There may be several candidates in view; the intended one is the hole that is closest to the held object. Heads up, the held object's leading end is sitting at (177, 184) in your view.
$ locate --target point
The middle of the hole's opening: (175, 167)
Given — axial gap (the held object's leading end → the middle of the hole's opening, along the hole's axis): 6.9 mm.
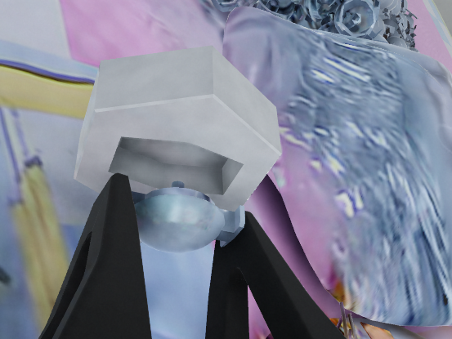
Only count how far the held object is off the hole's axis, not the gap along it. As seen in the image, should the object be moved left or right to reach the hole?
Left
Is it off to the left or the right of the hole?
right
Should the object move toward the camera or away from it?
away
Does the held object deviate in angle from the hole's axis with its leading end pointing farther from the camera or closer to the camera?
closer
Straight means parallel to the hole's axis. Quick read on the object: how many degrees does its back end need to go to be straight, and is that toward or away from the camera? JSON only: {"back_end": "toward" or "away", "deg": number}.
{"back_end": "toward", "deg": 3}
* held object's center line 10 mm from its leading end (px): (176, 217)
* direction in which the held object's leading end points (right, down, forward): [-0.01, -0.84, 0.54]
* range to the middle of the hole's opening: 15.5 cm
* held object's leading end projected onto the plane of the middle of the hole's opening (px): (178, 164)
